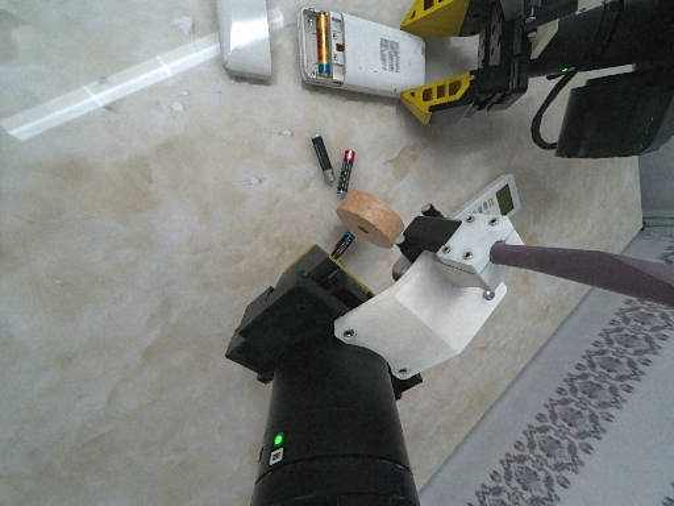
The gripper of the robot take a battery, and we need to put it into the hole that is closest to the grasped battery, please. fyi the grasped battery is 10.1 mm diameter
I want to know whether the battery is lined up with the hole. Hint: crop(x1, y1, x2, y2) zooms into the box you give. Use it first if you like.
crop(290, 160, 430, 300)
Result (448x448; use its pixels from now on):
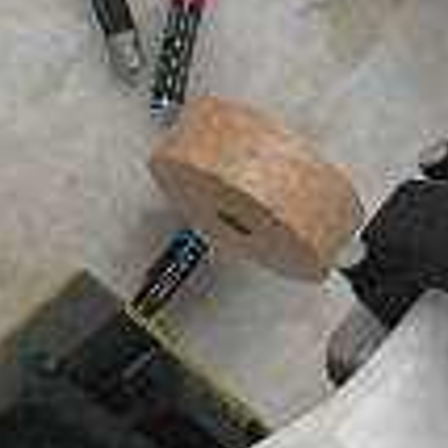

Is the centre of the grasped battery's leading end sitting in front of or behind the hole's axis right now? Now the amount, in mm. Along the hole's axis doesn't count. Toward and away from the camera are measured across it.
Unclear from this view: probably between 1.0 mm in front and 17.0 mm behind. I'd look again from closer, or from another side.
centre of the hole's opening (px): (233, 223)
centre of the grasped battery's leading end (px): (196, 237)
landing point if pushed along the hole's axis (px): (210, 216)
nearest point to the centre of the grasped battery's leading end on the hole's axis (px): (218, 245)
